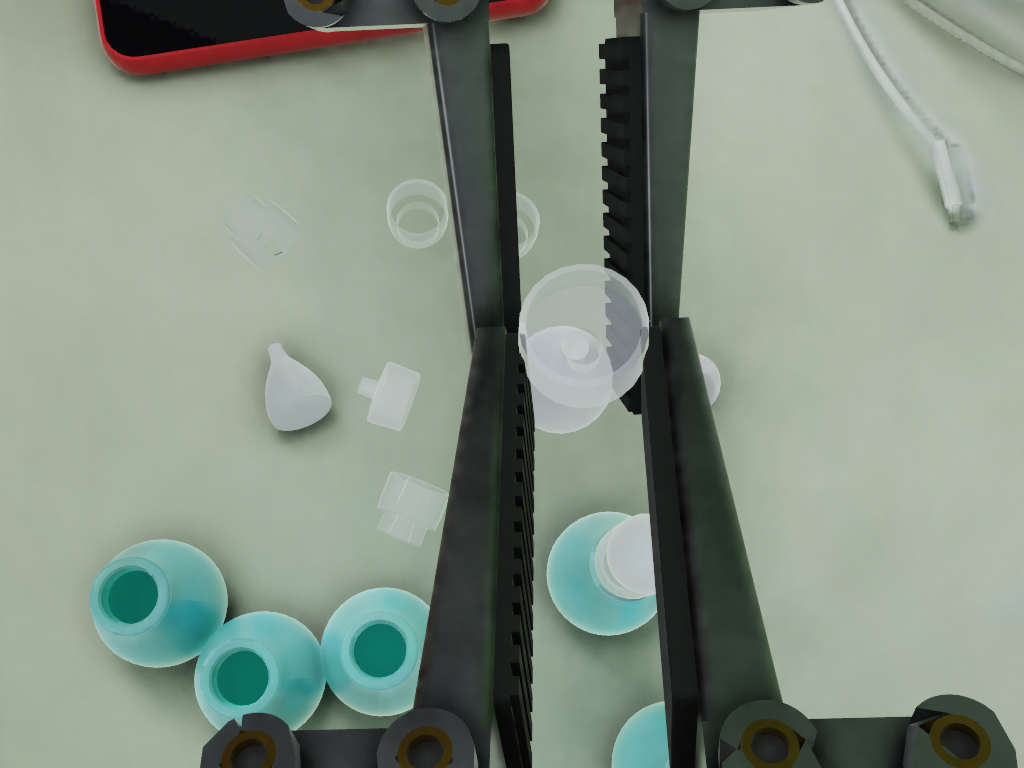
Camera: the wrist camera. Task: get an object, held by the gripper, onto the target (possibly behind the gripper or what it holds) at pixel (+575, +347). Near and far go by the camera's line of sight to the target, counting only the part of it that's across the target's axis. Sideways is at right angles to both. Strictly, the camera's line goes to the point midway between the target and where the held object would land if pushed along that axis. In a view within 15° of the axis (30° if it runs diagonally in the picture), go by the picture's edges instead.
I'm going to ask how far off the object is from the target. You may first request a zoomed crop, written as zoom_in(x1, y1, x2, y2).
zoom_in(530, 300, 670, 440)
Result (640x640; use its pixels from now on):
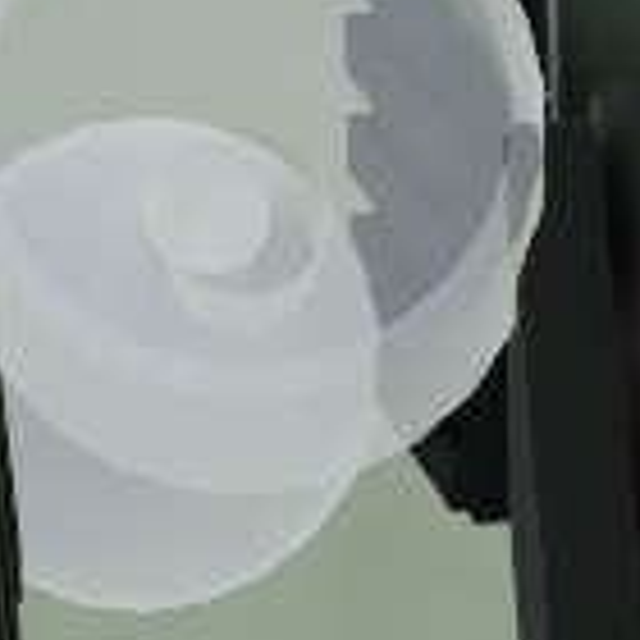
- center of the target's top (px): (208, 214)
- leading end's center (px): (242, 262)
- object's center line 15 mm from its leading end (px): (245, 129)
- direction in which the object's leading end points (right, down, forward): [0.05, 0.26, 0.96]
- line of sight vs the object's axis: 17°
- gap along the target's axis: 8.2 mm
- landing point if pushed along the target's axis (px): (213, 320)
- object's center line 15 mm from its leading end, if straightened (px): (302, 140)

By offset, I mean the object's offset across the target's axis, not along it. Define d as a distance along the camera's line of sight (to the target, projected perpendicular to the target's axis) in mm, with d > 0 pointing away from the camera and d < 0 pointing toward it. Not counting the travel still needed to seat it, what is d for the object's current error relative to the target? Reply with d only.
-3.6

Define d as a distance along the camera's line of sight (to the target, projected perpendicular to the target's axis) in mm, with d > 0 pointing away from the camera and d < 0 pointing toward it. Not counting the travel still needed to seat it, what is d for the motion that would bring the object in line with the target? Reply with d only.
3.6

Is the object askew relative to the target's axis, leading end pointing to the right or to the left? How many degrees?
right, 7°

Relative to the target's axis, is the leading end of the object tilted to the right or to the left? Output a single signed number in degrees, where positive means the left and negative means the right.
-7
